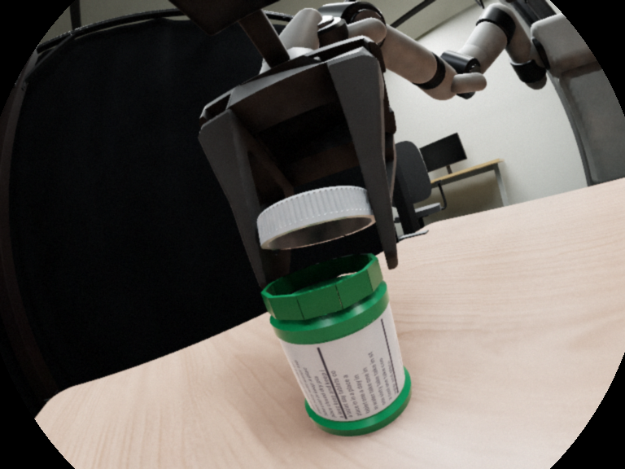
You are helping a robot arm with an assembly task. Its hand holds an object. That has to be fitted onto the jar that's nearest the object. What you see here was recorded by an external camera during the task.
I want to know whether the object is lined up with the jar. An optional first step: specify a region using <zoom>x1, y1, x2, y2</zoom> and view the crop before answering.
<zoom>200, 100, 430, 330</zoom>
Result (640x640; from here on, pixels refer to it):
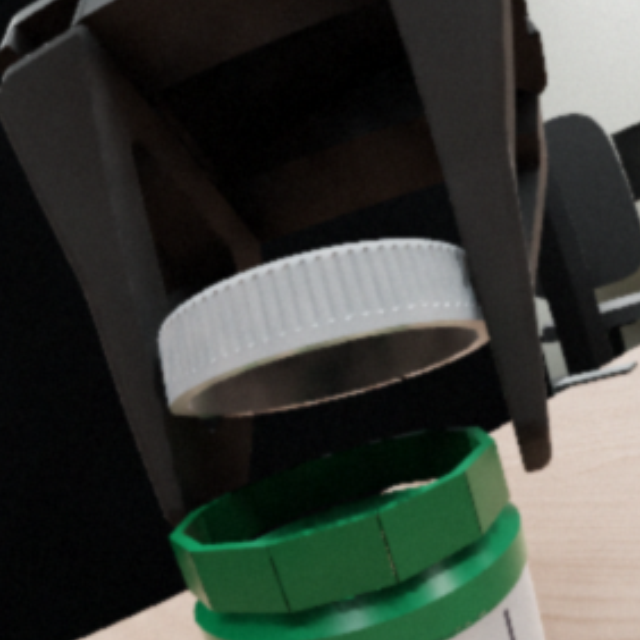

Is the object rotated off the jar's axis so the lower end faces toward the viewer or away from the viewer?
Toward

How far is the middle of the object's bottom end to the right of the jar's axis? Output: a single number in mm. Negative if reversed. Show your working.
Lower end at [334, 376], jar at [329, 480]
Gap along the axis ≈ 9.7 mm
Pushed straight on, it lands at [358, 449]
Its miss has a component of 36.2 px to the right
Scale that way ≈ 8.73 px/mm
Offset = 36.2 / 8.73 = 4.1 mm
So: +4.1

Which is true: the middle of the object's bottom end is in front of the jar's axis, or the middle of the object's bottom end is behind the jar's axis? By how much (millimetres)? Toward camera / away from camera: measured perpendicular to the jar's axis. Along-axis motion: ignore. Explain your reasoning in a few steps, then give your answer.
Lower end at [334, 376], jar at [329, 480]
Gap along the axis ≈ 9.7 mm
Pushed straight on, it lands at [358, 449]
Its miss has a component of 20.1 px away from the viewer
Scale that way ≈ 1.57 px/mm
Offset = 20.1 / 1.57 = 12.8 mm
So: Behind, 12.8 mm

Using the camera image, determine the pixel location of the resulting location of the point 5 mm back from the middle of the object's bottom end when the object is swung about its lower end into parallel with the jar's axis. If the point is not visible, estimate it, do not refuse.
[322, 337]
